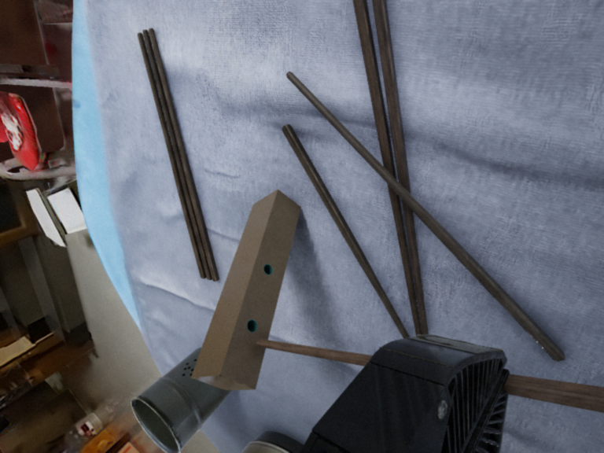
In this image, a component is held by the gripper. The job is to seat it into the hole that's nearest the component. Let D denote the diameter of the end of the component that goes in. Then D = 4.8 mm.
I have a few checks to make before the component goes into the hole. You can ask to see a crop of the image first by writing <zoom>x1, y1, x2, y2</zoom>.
<zoom>230, 290, 330, 390</zoom>
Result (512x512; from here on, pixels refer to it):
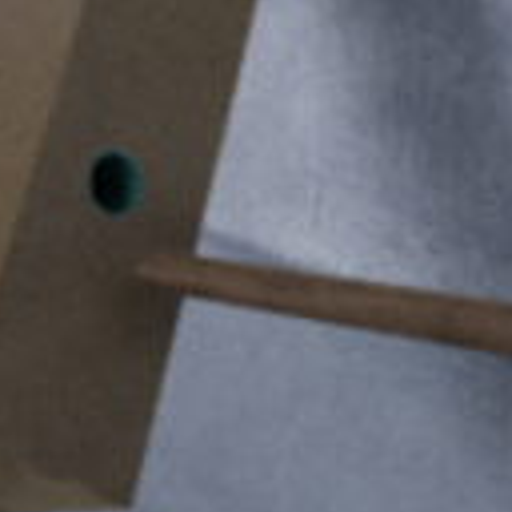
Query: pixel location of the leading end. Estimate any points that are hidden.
(144, 268)
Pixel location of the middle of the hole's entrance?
(114, 183)
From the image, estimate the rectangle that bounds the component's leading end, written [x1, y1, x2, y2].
[130, 248, 158, 289]
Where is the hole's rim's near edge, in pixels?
(90, 187)
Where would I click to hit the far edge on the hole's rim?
(137, 178)
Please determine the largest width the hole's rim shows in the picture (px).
60 px
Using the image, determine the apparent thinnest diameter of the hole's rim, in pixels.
47 px
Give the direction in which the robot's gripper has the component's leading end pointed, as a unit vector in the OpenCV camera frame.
[-0.77, 0.10, 0.63]
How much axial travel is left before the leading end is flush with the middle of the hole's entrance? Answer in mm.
4 mm
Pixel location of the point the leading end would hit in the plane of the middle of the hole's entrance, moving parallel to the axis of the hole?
(125, 271)
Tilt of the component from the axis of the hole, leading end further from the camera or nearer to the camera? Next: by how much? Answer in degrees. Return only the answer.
Nearer, 5°
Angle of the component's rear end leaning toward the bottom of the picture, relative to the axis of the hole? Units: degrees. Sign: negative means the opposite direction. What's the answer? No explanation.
13
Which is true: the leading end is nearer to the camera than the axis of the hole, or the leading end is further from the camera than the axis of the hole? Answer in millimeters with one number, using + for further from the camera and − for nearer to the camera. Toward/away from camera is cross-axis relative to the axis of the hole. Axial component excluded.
0
